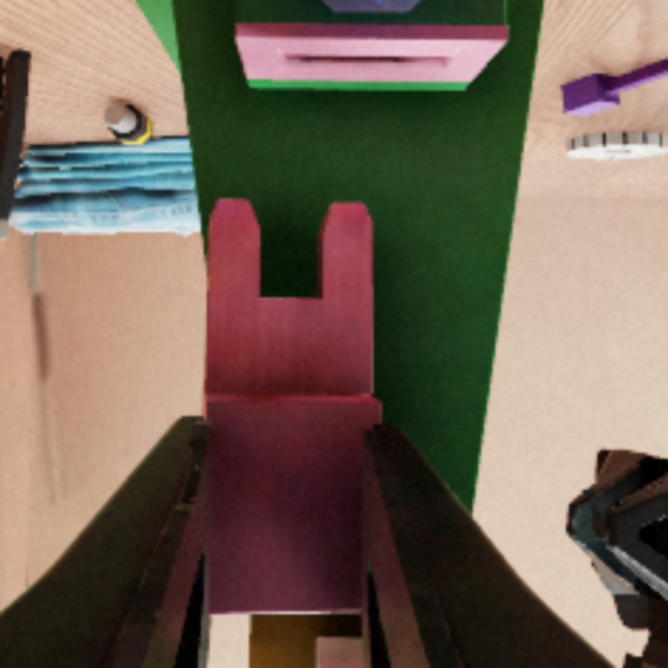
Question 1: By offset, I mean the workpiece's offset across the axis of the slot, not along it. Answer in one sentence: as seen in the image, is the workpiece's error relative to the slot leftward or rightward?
Its error is leftward.
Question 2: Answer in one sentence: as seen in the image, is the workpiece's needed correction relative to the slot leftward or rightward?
Its needed correction is rightward.
